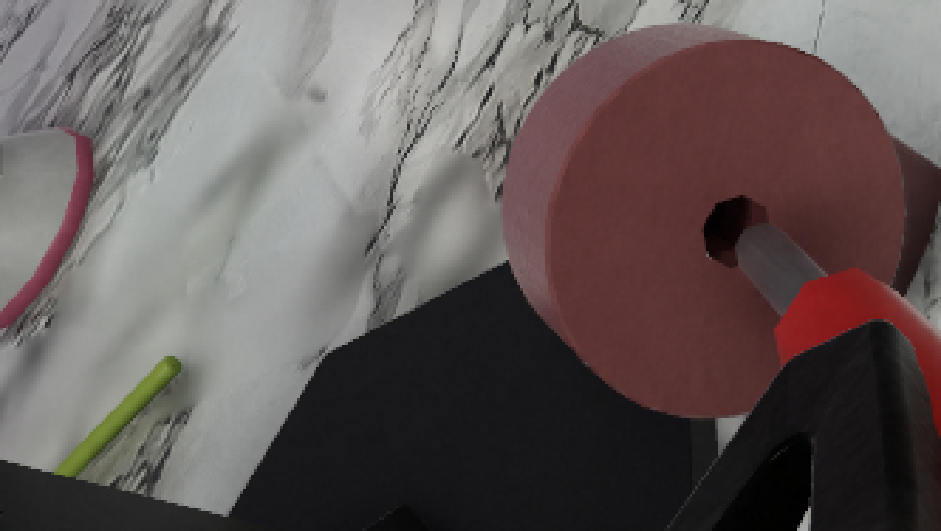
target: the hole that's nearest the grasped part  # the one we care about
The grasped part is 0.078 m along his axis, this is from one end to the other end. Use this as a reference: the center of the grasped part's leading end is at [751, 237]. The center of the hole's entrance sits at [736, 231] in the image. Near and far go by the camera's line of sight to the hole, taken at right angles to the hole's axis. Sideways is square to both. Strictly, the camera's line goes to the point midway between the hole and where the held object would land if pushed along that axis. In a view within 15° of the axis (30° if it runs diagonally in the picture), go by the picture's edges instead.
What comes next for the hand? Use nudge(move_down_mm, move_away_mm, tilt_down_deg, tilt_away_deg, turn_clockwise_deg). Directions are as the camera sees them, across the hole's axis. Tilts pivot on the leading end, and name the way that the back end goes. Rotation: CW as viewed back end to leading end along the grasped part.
nudge(0.2, 0.5, -7, 2, 0)
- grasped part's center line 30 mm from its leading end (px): [822, 315]
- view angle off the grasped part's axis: 24°
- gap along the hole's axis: 6.0 mm
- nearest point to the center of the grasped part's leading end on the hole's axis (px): [753, 240]
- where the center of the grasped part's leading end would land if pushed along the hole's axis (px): [734, 228]
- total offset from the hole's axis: 0.5 mm
